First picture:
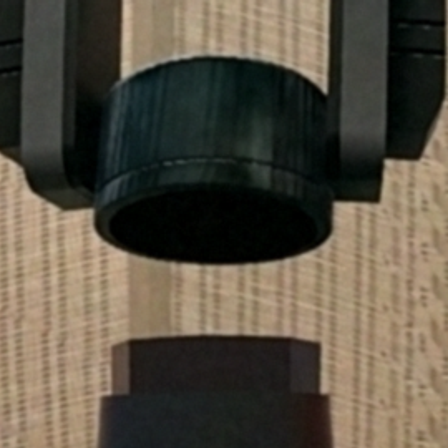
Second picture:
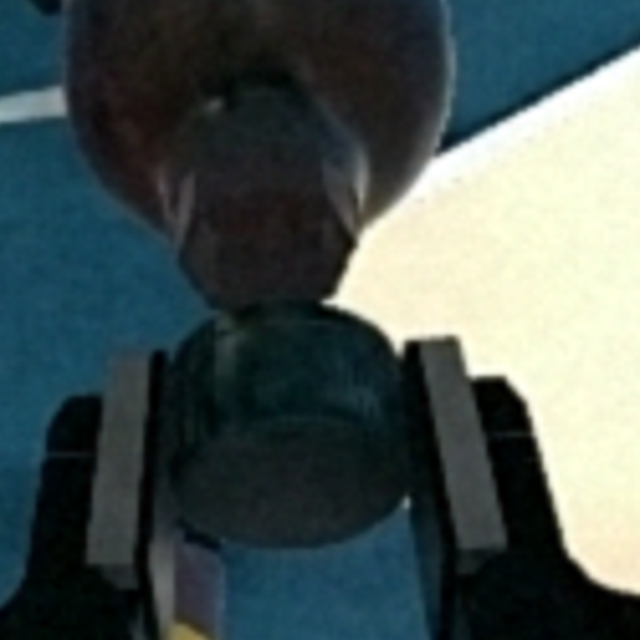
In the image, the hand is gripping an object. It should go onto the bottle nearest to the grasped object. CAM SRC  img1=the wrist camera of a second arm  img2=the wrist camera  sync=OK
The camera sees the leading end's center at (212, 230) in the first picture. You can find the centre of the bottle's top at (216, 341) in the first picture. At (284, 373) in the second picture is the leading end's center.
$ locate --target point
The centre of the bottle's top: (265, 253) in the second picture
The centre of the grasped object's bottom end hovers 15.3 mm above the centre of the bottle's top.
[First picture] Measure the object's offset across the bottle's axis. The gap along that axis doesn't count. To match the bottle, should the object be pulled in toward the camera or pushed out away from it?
Pulled in
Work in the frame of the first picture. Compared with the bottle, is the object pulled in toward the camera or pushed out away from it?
Pushed out
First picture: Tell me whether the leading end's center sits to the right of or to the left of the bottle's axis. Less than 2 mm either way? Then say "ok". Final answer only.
ok
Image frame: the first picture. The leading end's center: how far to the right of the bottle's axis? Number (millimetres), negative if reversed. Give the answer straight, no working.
-0.5
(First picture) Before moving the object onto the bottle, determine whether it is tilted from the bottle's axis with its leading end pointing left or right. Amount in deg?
1° left
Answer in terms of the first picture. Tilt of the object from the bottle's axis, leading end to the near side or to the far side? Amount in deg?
10° to the near side
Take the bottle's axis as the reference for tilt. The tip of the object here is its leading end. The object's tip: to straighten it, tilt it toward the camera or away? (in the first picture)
Away, by 10°.
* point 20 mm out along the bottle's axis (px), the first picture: (218, 180)
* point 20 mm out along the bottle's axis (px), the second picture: (269, 350)
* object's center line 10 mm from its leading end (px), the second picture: (288, 436)
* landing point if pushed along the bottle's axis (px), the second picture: (280, 300)
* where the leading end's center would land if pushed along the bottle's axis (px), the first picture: (211, 346)
